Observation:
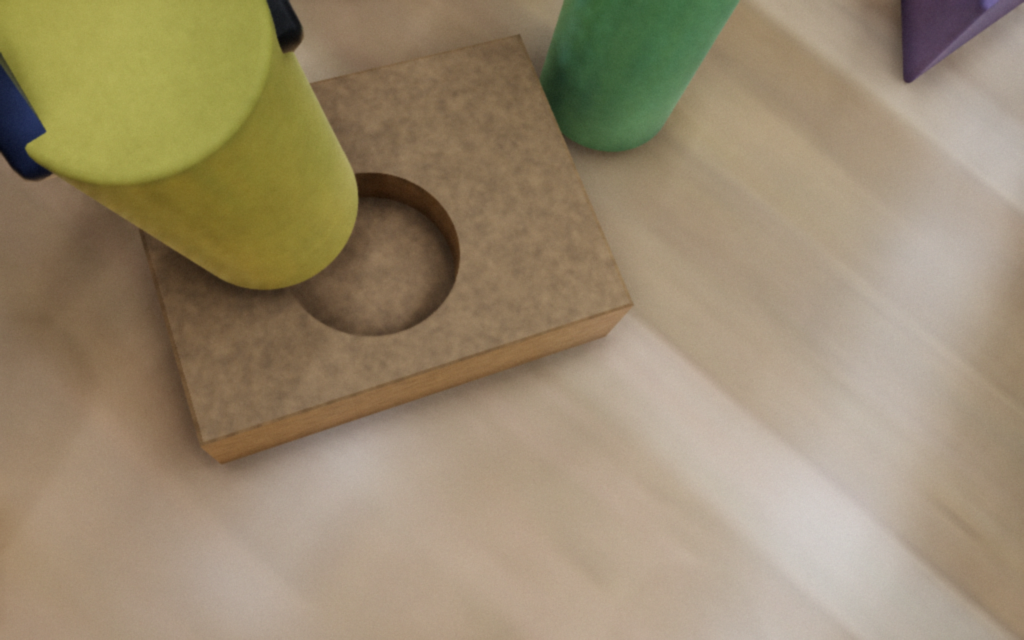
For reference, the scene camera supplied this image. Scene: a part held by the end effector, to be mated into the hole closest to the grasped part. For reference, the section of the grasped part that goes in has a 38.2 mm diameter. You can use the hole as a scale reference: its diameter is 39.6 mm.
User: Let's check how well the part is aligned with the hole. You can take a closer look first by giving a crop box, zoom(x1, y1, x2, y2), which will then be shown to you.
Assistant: zoom(60, 0, 680, 620)
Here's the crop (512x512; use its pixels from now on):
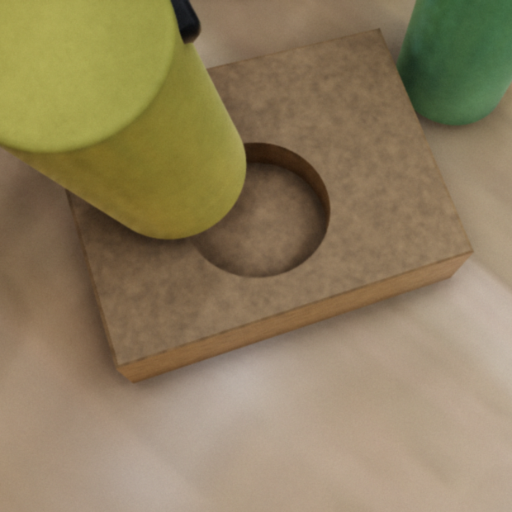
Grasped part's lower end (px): (173, 168)
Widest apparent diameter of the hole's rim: 148 px
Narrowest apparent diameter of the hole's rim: 134 px
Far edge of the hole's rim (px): (247, 142)
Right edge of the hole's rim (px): (329, 199)
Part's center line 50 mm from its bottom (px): (103, 93)
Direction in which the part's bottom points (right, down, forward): [-0.01, 0.15, 0.99]
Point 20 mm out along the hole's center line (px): (257, 178)
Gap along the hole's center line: 8.2 mm
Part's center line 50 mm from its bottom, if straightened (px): (144, 59)
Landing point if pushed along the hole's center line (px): (176, 181)
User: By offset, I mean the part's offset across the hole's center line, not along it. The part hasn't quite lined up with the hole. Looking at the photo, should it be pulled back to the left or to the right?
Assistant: It should be pulled back to the right.
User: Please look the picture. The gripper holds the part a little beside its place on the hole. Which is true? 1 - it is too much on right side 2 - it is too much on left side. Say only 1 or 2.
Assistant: 2
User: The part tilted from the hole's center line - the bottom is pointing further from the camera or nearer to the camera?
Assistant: Further
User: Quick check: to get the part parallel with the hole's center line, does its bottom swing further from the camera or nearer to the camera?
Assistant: Nearer
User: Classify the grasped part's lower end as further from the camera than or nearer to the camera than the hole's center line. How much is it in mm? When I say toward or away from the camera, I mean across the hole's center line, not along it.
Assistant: Further, 10.5 mm
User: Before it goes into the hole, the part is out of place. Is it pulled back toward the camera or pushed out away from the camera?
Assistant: Pushed out
